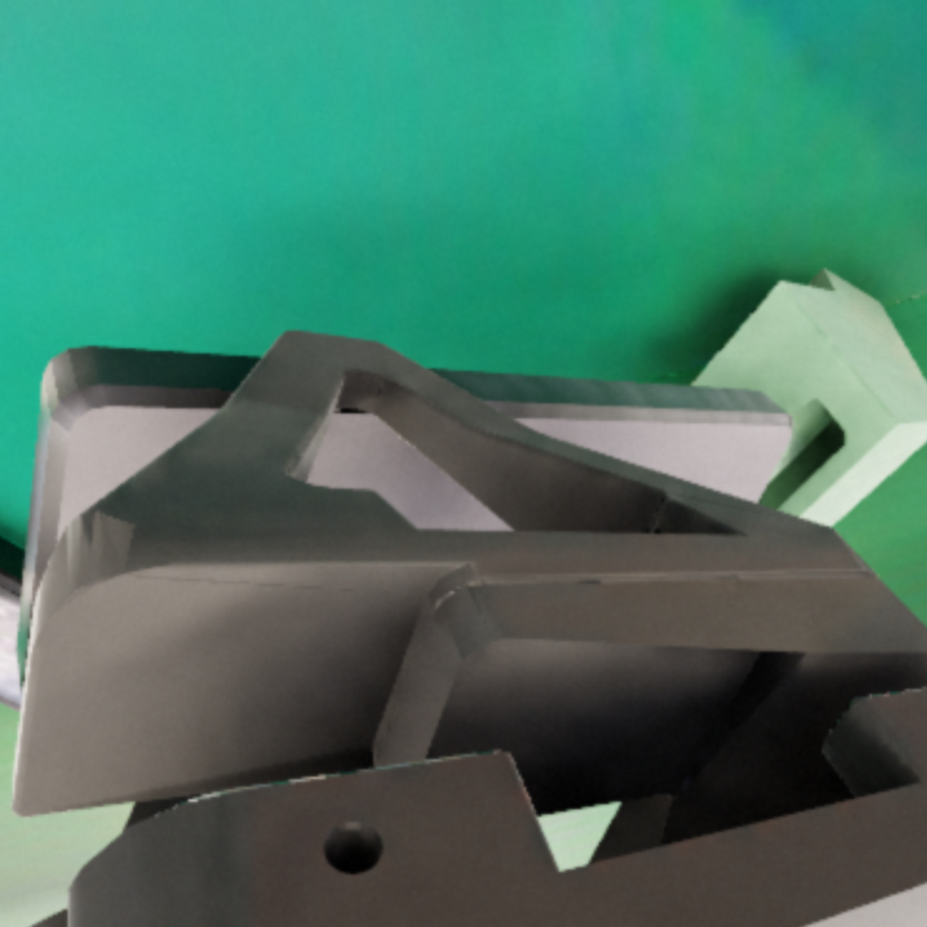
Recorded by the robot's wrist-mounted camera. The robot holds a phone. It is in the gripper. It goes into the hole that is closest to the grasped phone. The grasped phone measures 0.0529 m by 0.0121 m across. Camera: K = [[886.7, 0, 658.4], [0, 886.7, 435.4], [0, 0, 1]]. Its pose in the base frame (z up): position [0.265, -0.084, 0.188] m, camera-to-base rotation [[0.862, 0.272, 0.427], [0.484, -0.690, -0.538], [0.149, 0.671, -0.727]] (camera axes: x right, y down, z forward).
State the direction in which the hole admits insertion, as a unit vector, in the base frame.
[0.86, -0.09, -0.50]
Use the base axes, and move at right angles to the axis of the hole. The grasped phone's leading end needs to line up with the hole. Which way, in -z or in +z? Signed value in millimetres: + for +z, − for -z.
-2.9
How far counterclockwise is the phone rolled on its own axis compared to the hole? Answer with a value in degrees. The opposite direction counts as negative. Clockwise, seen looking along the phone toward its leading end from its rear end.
15.1
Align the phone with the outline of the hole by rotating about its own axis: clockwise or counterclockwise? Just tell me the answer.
clockwise
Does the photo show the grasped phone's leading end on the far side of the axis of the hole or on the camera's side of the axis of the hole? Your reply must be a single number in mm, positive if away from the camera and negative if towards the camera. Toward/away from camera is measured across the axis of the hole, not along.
-2.9
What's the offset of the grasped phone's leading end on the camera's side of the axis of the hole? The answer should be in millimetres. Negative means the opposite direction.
2.9
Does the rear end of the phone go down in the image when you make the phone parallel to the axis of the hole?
yes
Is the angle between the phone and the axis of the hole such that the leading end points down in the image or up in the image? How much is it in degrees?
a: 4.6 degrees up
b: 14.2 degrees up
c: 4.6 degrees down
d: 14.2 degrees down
c
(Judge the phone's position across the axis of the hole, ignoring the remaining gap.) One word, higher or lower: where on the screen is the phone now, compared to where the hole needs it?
lower
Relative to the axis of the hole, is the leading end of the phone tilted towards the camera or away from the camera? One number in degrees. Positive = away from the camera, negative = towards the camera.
-9.9
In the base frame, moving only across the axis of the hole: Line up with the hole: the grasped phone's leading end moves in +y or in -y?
-y
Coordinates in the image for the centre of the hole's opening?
(754, 493)
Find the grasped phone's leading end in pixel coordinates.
(735, 506)
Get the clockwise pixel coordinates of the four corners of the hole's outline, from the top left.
(814, 394), (850, 438), (699, 583), (671, 541)
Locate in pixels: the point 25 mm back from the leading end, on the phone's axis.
(647, 511)
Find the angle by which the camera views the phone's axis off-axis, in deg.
44.3
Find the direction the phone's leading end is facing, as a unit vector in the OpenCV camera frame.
[0.76, 0.01, 0.65]
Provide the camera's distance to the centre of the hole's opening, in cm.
20.6 cm
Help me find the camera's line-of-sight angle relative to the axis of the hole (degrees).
32.9
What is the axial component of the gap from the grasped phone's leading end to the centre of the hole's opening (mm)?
12.7
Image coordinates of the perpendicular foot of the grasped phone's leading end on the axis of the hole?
(722, 499)
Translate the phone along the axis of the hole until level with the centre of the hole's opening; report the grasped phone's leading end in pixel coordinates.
(766, 501)
